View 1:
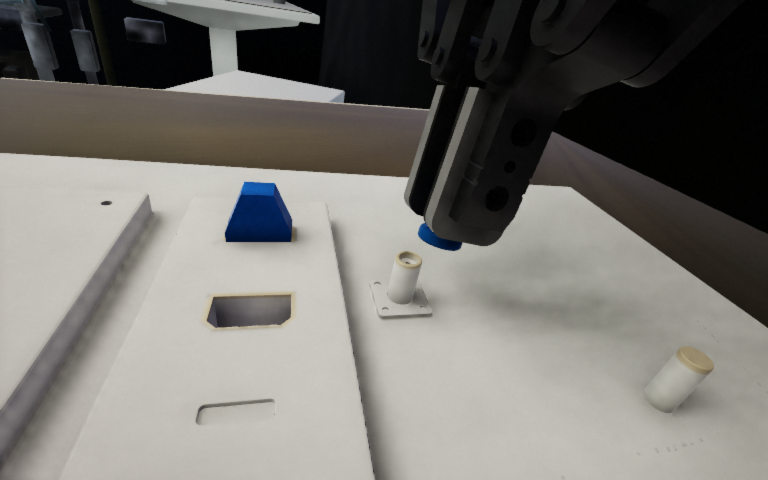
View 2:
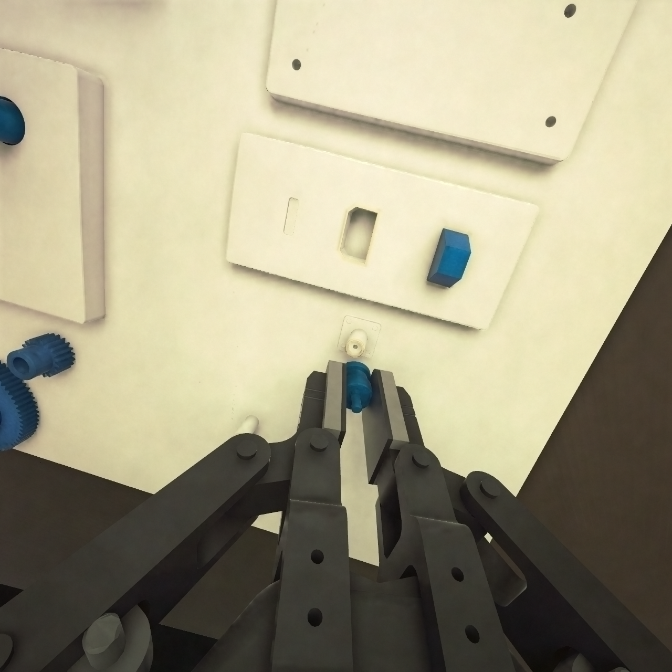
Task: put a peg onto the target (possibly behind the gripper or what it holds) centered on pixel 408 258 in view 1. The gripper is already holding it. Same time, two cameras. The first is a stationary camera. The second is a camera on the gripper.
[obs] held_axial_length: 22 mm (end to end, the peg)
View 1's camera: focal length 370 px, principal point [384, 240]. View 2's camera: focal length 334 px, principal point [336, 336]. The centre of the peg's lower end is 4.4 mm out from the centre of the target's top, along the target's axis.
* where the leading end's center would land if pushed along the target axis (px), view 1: [435, 253]
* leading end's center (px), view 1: [438, 241]
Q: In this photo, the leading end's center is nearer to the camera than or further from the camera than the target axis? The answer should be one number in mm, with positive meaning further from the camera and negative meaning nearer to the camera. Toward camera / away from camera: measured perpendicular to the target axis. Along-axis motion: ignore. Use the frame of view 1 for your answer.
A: 6.0
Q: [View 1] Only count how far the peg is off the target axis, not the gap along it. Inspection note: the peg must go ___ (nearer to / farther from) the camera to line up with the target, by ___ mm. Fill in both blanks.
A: Nearer to, 6.0 mm
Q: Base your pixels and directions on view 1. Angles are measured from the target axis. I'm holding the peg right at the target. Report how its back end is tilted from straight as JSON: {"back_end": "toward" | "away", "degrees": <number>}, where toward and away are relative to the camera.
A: {"back_end": "away", "degrees": 14}
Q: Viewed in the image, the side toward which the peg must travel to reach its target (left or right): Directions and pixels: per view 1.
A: Left
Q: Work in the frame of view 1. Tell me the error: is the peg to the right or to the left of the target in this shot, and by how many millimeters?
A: To the right, 7.5 millimeters
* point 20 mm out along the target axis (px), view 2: [349, 368]
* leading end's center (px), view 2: [353, 373]
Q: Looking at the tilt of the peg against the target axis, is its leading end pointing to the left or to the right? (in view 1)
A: left
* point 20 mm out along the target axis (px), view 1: [422, 198]
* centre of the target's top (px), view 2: [354, 348]
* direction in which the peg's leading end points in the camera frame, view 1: [-0.26, 0.91, 0.32]
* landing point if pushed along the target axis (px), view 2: [354, 369]
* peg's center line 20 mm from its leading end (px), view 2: [355, 406]
